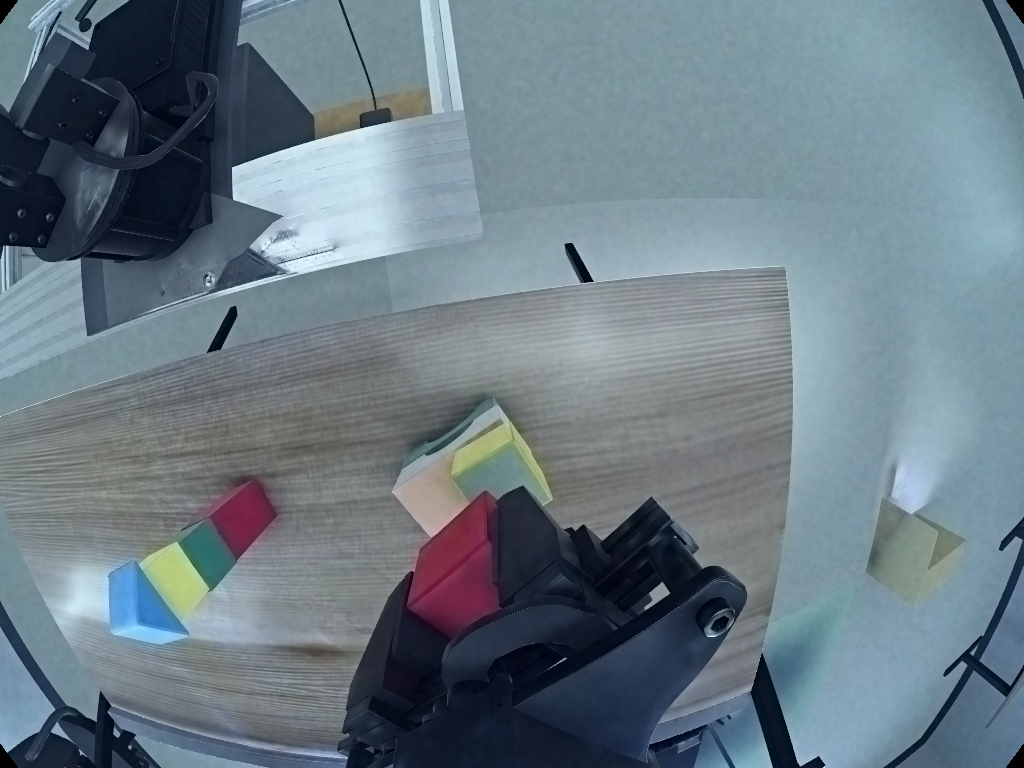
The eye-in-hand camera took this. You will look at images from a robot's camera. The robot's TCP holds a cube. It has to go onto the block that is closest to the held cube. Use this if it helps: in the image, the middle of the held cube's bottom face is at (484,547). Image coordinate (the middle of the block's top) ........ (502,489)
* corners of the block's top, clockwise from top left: (447,478), (515,438), (554,500), (490,536)
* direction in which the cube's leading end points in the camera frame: [-0.07, -0.17, 0.98]
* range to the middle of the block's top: 16.5 cm
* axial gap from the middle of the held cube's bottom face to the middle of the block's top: 33.1 mm
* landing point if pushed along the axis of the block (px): (483,503)
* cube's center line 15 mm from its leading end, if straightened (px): (485,574)
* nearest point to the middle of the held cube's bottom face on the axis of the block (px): (507,531)

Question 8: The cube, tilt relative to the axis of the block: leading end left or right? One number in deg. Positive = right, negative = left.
0

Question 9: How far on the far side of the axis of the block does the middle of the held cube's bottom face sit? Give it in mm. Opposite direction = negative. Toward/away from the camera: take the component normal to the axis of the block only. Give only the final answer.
5.1

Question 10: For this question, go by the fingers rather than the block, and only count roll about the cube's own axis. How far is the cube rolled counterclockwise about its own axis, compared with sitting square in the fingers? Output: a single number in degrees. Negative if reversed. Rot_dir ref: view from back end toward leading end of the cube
0

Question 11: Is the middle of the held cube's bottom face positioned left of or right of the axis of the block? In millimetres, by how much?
7.7 mm left

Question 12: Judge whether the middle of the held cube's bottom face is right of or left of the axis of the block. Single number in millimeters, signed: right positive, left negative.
-7.7

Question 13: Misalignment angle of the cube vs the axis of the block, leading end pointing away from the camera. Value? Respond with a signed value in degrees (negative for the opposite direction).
0

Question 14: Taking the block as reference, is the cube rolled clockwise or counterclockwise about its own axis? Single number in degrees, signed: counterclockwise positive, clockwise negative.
14

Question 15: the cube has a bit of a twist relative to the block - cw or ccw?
ccw
